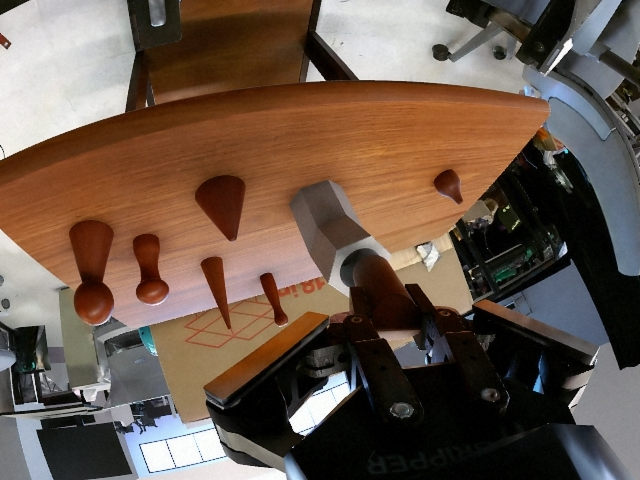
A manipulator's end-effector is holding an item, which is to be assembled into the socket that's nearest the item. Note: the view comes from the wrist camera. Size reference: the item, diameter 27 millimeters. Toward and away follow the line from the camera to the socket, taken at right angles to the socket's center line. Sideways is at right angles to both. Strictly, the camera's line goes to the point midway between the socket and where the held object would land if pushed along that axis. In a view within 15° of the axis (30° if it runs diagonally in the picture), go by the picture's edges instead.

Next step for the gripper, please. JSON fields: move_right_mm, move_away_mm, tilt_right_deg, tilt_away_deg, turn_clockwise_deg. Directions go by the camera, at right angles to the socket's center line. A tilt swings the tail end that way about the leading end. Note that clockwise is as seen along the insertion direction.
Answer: {"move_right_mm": -3.7, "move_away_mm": -0.3, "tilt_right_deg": 8, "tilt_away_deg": 20, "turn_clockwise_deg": 0}
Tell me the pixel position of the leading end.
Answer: (372, 273)
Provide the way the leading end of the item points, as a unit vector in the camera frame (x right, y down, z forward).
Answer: [0.01, -0.25, 0.97]
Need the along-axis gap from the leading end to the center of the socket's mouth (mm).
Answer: 11.5 mm
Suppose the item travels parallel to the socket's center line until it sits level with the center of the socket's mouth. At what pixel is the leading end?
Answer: (365, 265)
